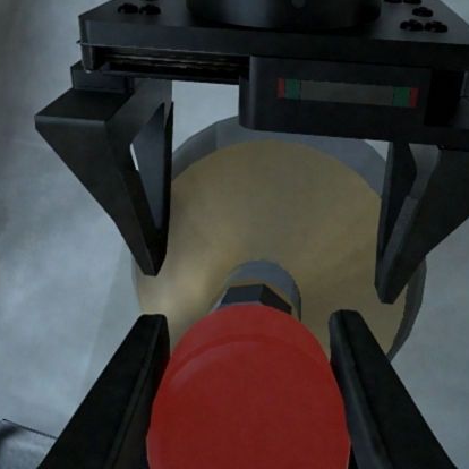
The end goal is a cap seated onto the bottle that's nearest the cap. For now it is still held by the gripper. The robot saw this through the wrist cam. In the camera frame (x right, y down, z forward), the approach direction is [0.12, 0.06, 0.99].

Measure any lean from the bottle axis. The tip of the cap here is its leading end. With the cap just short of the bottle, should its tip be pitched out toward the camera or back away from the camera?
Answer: Out toward the camera
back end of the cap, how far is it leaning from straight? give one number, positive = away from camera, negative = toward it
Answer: -2.9°
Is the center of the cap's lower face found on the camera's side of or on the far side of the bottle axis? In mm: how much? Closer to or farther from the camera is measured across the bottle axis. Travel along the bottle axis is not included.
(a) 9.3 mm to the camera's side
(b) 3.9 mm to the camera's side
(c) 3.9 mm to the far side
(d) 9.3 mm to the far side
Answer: a
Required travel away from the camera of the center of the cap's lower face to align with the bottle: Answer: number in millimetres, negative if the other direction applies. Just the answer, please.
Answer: 9.3
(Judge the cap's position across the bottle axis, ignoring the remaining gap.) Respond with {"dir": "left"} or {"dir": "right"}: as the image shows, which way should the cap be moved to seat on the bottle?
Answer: {"dir": "left"}
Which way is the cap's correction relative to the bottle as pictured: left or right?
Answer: Left
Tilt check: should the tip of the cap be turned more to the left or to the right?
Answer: right
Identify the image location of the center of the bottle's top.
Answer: [244, 351]
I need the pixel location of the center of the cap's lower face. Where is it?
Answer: [248, 386]
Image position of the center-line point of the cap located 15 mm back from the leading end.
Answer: [248, 429]
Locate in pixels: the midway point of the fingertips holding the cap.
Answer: [248, 331]
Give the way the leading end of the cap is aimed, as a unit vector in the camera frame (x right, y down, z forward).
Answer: [0.00, 0.08, 1.00]
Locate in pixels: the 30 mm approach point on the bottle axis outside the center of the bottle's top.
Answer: [226, 411]
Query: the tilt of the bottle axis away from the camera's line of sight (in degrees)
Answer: 22.8
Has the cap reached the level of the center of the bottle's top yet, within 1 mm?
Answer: No
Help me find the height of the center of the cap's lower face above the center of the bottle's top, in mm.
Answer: 36.8
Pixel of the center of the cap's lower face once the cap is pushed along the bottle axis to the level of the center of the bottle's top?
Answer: [265, 319]
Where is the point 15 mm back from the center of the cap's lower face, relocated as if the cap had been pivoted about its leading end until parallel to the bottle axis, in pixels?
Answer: [238, 430]
